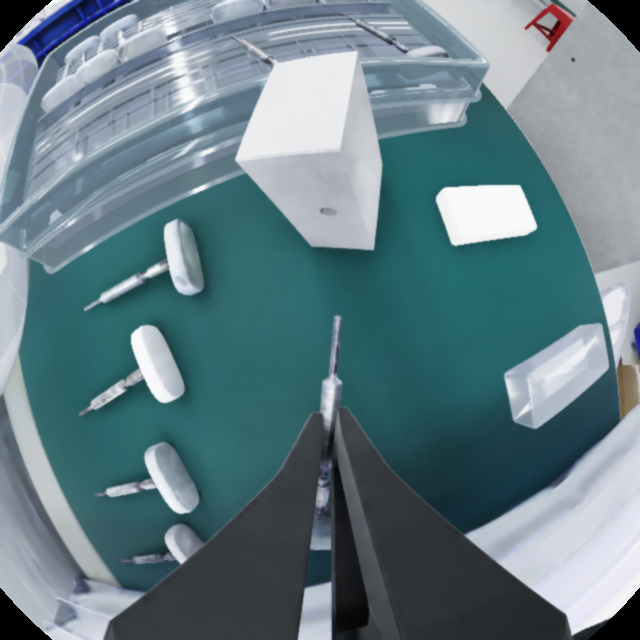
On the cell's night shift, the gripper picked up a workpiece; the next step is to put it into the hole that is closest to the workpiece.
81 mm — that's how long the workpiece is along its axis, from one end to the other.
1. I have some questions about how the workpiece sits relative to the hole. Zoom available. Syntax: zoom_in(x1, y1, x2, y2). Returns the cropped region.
zoom_in(170, 80, 540, 450)
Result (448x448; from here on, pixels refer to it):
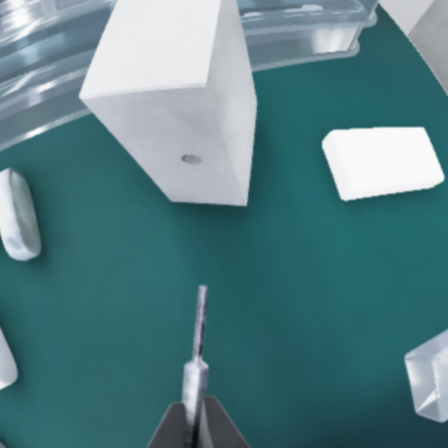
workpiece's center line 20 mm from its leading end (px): [196, 369]
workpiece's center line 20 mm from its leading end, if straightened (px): [190, 372]
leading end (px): [203, 285]
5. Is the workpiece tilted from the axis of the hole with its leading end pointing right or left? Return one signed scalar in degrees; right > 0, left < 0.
-4
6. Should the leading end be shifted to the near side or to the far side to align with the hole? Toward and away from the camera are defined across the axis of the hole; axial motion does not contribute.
far side
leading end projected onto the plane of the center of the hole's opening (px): [224, 143]
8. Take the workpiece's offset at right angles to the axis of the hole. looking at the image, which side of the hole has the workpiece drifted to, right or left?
right
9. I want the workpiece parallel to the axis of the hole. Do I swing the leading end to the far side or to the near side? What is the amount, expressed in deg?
11° to the far side
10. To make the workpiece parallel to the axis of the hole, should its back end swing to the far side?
no
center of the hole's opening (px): [191, 159]
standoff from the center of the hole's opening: 37 mm
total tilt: 11°
